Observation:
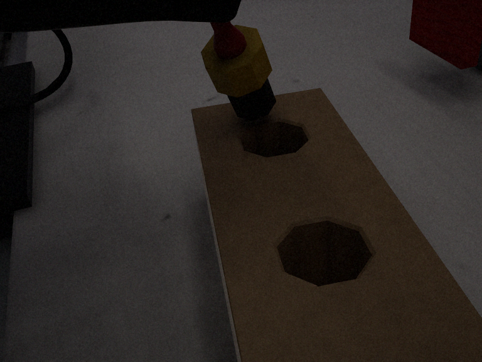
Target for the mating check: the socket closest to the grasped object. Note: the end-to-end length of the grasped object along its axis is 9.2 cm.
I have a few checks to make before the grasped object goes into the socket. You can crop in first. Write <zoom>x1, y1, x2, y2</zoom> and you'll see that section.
<zoom>120, 0, 360, 240</zoom>
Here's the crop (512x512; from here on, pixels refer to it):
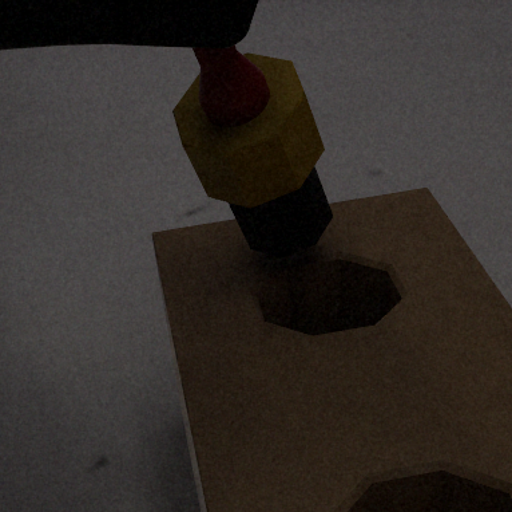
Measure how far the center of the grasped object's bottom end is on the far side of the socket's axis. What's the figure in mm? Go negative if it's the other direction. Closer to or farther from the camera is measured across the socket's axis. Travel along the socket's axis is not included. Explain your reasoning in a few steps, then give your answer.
Bottom at (287, 221), socket at (327, 291)
Gap along the axis ≈ 6.5 mm
Pushed straight in, it lands at (290, 252)
Its miss has a component of 41.7 px to the far side
Scale that way ≈ 2.79 px/mm
Offset = 41.7 / 2.79 = 14.9 mm
So: +14.9
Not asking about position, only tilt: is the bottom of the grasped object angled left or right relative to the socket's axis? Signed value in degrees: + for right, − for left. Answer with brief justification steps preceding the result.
Bottom at (287, 221)
30 mm back along its center line: (237, 101)
If it were straight, that would be at (273, 59)
The difference has a component of 38.2 px left
At about 6.13 px/mm, that's 38.2 / 6.13 = 6.2 mm
Its tail end leans asin(6.2 / 30) = 12° that way, so its bottom points right
So: +12
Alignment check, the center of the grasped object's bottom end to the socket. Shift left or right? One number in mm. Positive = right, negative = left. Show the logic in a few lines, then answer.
Bottom at (287, 221), socket at (327, 291)
Gap along the axis ≈ 6.5 mm
Pushed straight in, it lands at (290, 252)
Its miss has a component of 33.9 px left
Scale that way ≈ 5.57 px/mm
Offset = 33.9 / 5.57 = 6.1 mm
So: +6.1
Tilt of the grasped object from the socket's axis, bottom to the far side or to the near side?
Far side
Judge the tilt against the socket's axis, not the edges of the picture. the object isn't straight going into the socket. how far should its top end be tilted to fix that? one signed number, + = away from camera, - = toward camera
+21°
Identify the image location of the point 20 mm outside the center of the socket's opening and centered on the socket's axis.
(320, 186)
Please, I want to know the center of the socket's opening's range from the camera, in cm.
19.3 cm
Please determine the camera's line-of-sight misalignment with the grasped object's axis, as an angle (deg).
43
